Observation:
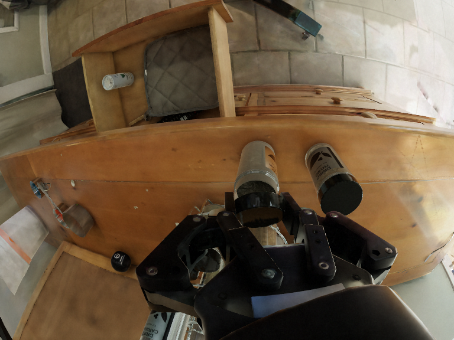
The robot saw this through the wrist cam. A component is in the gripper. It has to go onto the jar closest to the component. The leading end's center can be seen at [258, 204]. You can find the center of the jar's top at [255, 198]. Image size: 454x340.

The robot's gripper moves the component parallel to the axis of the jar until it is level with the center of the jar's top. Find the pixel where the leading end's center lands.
[258, 195]

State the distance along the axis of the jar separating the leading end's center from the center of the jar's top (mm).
12.4 mm

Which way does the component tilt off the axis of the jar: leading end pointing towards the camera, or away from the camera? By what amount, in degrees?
Towards, 23°

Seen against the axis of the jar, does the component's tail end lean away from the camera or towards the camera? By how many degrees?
Away, 23°

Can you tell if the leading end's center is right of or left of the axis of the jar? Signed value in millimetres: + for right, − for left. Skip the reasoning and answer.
2.2

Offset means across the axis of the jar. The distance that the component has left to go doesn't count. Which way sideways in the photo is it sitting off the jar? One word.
right

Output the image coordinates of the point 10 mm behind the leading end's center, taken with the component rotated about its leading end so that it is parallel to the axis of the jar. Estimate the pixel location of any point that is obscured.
[257, 212]

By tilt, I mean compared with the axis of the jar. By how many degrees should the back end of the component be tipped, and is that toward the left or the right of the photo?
8°, toward the left.

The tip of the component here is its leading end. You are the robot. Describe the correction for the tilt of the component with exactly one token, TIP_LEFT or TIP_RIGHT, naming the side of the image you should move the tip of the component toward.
TIP_RIGHT

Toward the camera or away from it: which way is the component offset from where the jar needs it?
Toward

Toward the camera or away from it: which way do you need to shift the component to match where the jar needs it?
Away

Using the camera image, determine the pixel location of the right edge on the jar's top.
[278, 199]

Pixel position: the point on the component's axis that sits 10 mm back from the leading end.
[259, 215]

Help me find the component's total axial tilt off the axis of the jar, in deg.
24°
